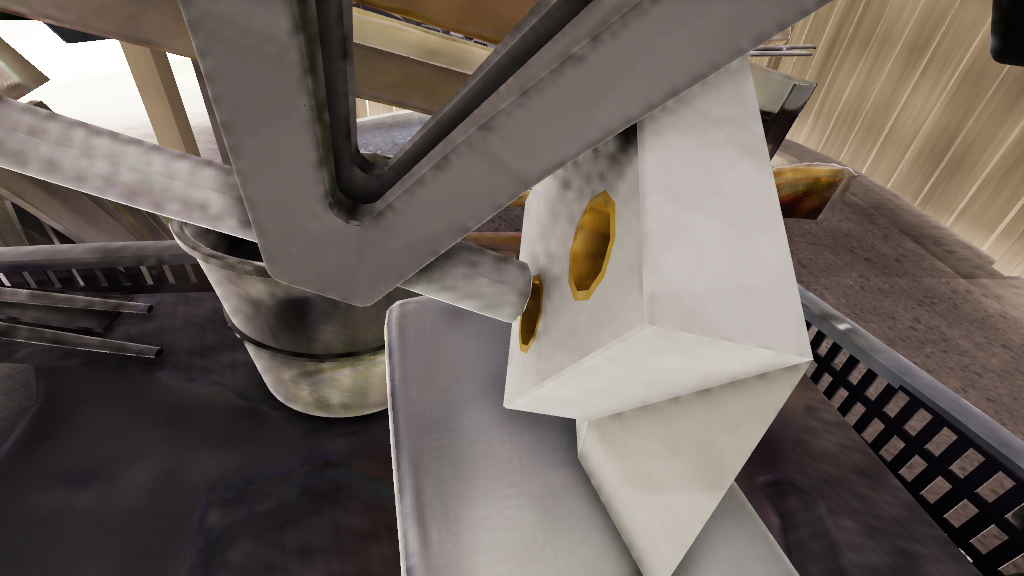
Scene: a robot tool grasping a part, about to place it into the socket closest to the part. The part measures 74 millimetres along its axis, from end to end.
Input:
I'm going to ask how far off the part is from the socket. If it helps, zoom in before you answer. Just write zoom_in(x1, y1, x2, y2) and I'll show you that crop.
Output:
zoom_in(400, 190, 620, 410)
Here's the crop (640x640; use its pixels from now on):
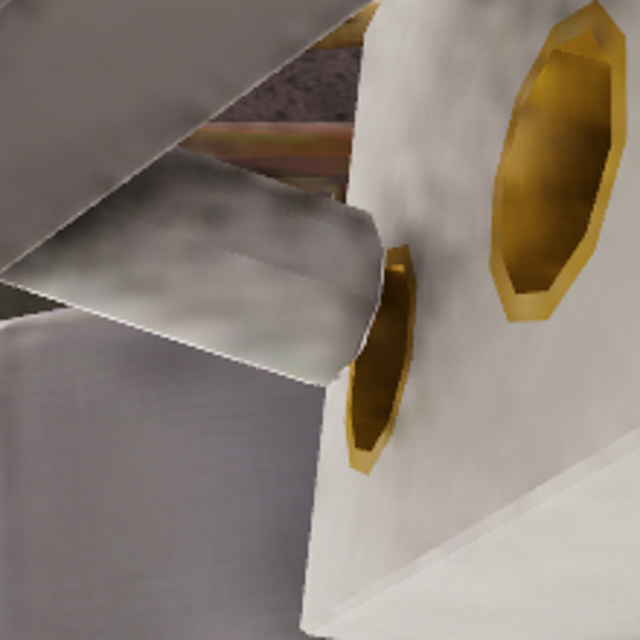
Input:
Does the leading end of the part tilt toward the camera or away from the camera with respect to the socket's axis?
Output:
away
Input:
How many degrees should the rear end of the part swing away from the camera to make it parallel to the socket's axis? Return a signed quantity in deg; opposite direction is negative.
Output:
9
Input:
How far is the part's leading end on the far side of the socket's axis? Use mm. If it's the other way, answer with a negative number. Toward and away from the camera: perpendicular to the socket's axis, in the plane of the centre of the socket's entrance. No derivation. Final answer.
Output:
-1.6
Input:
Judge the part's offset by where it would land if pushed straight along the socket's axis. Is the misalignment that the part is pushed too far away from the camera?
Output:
No
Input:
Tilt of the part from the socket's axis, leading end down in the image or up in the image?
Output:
down
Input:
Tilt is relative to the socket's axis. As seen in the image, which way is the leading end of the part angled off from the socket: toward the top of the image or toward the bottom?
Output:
bottom
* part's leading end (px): [347, 301]
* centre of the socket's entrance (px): [378, 357]
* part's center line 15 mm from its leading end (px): [115, 225]
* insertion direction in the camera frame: [0.96, 0.20, 0.20]
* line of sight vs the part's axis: 68°
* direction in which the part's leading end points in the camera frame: [0.89, 0.29, 0.35]
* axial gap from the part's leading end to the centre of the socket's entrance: 3.1 mm
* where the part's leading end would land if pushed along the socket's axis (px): [394, 311]
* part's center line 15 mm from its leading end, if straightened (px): [105, 249]
